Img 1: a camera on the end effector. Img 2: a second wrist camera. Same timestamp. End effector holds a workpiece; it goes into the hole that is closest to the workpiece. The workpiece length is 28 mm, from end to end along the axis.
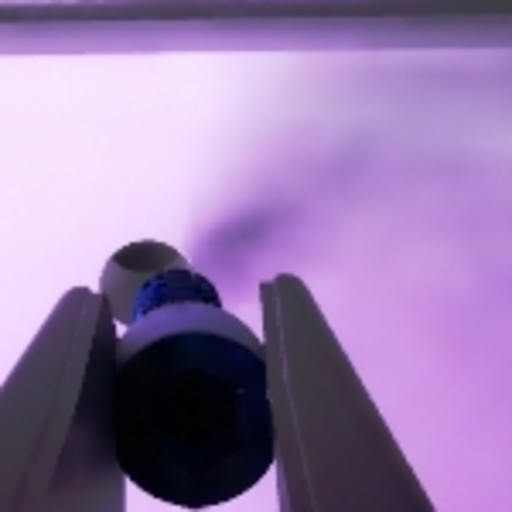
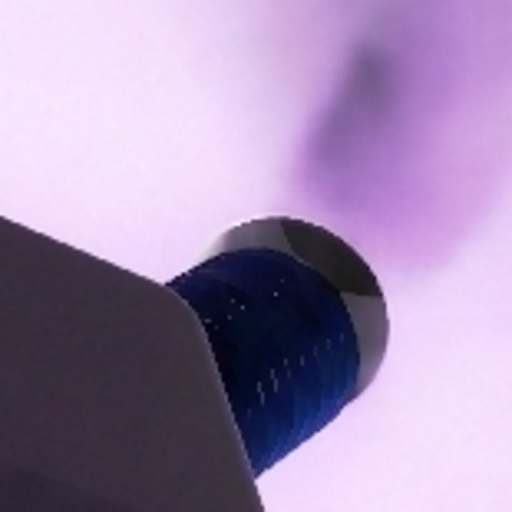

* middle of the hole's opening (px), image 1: (147, 286)
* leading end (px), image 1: (177, 311)
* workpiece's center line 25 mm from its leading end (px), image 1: (192, 406)
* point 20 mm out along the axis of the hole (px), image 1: (156, 389)
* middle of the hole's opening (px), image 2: (284, 319)
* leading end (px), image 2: (266, 343)
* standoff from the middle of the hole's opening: 7.1 mm
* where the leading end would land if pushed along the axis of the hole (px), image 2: (317, 277)
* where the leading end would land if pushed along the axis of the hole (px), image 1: (173, 279)

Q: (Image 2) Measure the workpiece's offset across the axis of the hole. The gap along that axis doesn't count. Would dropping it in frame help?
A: Yes

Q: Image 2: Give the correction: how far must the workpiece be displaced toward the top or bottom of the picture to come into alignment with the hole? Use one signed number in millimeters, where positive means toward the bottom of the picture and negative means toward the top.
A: +2.1 mm

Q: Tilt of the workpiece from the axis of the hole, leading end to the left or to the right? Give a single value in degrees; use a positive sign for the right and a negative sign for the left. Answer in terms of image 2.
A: 7

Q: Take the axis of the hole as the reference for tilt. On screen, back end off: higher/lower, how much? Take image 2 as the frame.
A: Higher, 7°

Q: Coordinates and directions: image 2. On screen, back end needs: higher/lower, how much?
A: Lower, 7°
